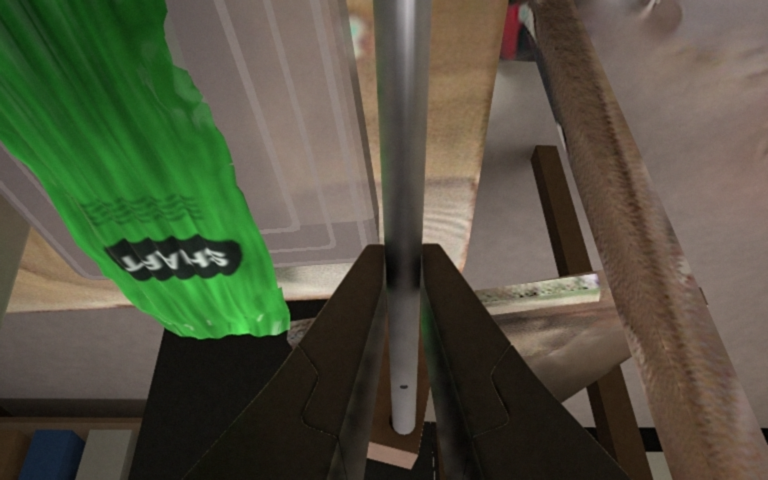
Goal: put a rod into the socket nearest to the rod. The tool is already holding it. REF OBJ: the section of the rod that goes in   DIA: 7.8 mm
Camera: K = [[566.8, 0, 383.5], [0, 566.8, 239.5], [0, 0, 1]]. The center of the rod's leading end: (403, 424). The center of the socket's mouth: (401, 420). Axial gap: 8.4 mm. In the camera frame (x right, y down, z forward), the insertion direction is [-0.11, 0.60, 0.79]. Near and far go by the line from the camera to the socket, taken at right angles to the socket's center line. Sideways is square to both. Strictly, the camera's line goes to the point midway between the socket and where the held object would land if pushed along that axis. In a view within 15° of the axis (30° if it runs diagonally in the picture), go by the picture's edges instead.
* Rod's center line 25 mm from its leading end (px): (403, 395)
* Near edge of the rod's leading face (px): (399, 434)
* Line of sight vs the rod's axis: 19.7 degrees
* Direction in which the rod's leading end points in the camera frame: [0.03, 0.61, 0.79]
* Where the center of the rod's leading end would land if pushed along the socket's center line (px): (400, 432)

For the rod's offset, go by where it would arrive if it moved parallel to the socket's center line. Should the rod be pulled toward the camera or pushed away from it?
pushed

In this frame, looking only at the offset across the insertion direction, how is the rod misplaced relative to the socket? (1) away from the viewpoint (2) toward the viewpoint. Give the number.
2

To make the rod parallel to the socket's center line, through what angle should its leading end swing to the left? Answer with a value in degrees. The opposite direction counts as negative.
7.6

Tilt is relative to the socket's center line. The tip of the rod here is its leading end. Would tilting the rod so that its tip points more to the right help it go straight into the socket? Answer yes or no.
no
